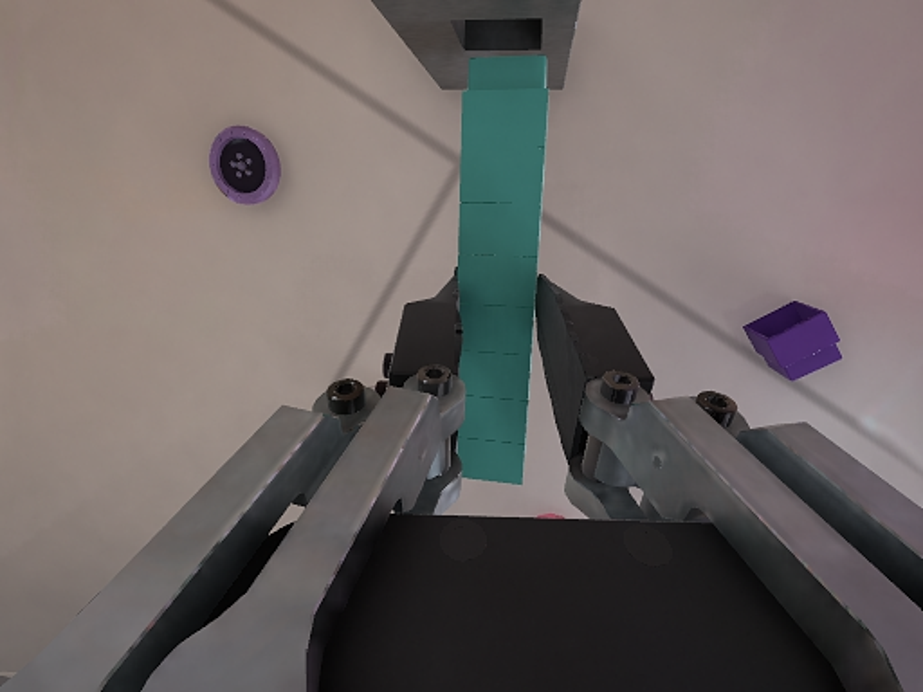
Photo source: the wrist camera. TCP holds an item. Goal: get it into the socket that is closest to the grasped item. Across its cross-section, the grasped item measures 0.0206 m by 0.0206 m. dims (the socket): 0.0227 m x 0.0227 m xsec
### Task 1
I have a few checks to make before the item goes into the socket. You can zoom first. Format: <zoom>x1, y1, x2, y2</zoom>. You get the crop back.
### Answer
<zoom>340, 0, 770, 430</zoom>
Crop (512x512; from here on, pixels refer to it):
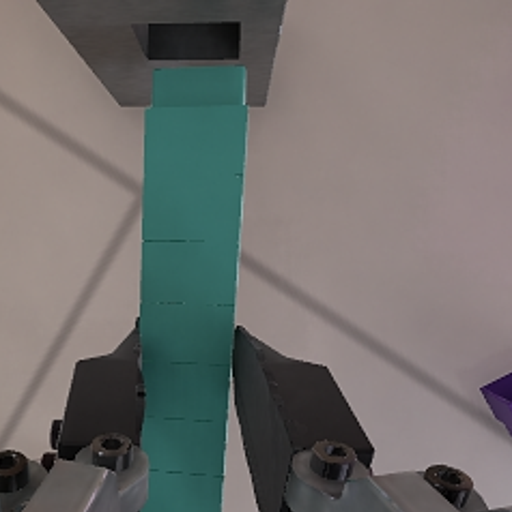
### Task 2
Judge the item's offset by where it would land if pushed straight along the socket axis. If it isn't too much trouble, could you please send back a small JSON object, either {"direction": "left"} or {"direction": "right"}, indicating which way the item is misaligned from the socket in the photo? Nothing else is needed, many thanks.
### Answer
{"direction": "right"}
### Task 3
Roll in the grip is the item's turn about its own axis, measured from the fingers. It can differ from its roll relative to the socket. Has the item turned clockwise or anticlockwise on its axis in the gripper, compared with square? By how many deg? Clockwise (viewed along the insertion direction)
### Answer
10° anticlockwise
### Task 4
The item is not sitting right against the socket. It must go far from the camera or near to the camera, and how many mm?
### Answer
Far from the camera, by 9 mm.
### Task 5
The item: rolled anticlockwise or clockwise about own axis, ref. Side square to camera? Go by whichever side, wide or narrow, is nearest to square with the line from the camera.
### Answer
Anticlockwise
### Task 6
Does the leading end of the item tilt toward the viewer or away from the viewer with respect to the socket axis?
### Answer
Away
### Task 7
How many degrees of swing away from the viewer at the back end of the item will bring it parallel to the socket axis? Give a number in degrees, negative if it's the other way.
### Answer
3
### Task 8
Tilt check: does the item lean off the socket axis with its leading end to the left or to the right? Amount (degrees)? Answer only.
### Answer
1° left
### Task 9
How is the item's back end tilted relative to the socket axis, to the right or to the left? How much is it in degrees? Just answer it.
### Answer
1° right
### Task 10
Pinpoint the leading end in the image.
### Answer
(201, 82)
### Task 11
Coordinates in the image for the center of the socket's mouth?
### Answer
(189, 43)
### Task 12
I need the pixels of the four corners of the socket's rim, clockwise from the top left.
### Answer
(130, 24), (240, 21), (239, 59), (147, 60)
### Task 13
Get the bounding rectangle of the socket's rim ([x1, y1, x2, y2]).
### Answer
[130, 21, 240, 60]
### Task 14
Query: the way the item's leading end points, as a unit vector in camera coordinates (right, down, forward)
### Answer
[0.03, -0.97, -0.24]
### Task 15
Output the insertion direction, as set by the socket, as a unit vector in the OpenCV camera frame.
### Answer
[0.04, -0.96, -0.29]
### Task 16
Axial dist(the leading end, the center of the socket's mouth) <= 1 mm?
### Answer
No
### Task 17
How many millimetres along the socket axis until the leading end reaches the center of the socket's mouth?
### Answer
10 mm
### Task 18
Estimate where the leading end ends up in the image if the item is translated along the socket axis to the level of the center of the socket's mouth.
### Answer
(205, 27)
